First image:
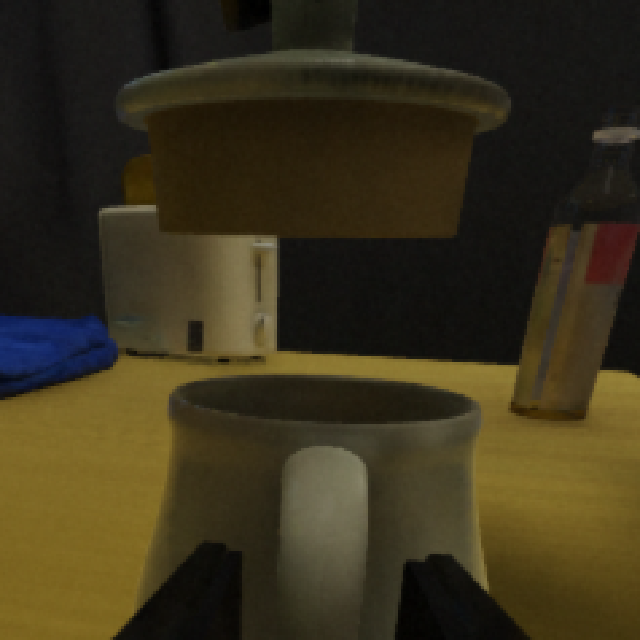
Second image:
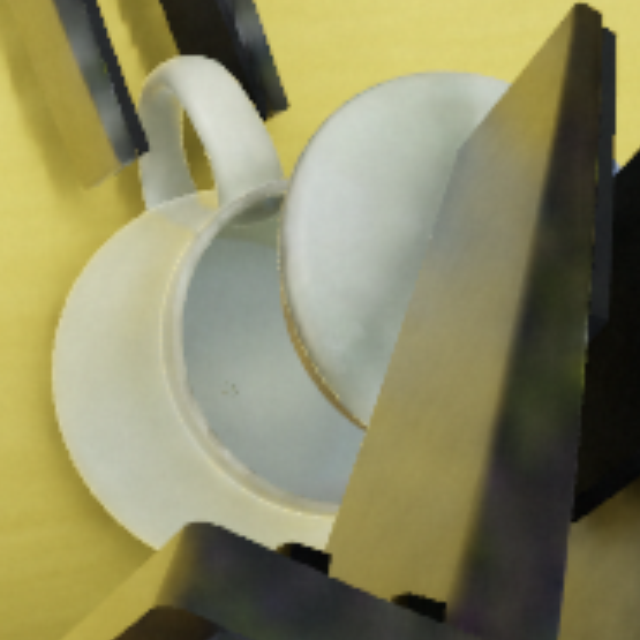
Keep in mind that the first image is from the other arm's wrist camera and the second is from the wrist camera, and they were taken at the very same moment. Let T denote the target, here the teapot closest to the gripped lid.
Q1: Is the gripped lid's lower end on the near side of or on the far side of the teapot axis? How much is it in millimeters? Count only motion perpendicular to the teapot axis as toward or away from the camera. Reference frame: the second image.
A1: far side, 5.1 mm

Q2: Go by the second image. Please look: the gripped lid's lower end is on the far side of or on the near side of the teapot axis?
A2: far side

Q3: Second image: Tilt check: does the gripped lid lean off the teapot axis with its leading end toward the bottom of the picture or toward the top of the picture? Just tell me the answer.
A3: down

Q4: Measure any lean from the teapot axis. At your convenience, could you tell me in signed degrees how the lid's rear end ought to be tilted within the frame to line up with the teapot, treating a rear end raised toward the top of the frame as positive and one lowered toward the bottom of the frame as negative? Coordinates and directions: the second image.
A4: -4°
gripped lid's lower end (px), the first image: (306, 234)
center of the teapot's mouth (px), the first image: (324, 394)
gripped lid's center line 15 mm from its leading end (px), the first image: (310, 123)
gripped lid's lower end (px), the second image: (439, 295)
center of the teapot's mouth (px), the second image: (346, 339)
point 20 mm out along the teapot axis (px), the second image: (395, 316)
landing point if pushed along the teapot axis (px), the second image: (369, 327)
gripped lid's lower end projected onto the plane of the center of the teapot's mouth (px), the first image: (299, 393)
